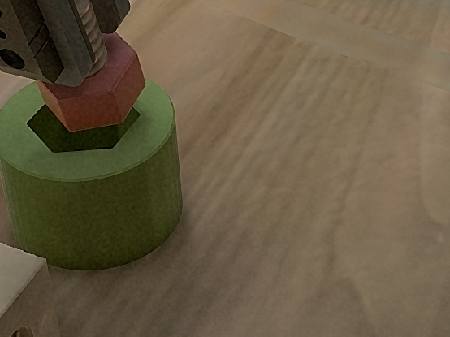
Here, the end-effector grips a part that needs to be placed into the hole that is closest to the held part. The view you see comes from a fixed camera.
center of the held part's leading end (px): [95, 94]
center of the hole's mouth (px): [83, 119]
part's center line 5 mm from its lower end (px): [90, 81]
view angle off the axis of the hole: 53°
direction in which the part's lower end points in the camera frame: [0.22, 0.69, 0.69]
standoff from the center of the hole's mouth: 6.2 mm
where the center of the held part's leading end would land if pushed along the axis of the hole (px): [98, 114]
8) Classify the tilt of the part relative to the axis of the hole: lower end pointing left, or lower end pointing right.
right
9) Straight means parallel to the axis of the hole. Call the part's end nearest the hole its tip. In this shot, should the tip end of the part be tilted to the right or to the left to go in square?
It should be tilted to the left.
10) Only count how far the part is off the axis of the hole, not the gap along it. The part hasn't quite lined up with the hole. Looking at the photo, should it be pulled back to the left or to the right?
It should be pulled back to the left.
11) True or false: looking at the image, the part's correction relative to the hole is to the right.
False
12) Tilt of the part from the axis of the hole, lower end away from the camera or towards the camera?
away
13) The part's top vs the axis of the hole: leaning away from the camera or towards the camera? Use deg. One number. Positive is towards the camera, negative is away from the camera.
10
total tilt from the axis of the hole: 13°
